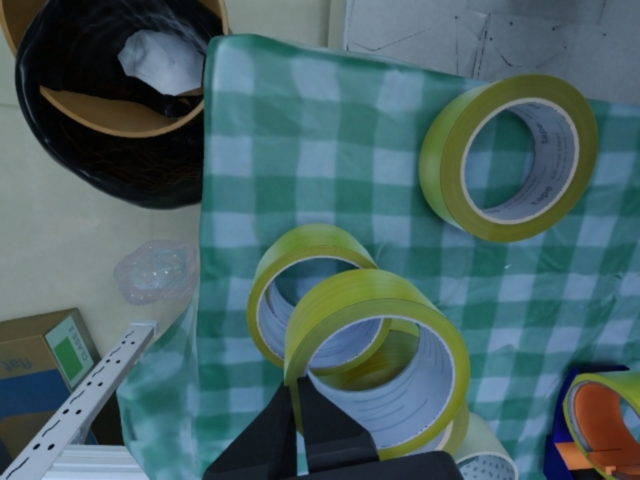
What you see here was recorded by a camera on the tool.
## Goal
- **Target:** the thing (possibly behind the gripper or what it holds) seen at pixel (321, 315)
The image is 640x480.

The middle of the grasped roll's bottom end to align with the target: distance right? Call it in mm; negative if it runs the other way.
-19.5
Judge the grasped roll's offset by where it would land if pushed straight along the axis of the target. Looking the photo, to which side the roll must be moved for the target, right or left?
Left
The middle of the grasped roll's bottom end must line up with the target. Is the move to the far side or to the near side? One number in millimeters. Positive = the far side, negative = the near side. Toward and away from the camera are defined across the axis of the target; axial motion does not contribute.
-18.5
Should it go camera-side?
Yes.
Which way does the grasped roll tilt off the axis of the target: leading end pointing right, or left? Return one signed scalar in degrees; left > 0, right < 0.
+1.3
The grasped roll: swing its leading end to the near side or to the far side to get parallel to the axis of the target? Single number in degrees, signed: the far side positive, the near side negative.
-2.7
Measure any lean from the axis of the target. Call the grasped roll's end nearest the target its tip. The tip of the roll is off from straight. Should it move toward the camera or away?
toward
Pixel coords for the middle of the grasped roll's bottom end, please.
(360, 339)
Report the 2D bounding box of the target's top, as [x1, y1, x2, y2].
[246, 245, 393, 377]
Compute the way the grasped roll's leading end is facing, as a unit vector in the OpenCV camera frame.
[-0.10, -0.25, 0.96]
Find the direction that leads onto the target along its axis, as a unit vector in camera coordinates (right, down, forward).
[-0.09, -0.30, 0.95]
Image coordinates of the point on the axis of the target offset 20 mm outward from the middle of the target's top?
(324, 334)
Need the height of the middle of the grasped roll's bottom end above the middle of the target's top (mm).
7.6
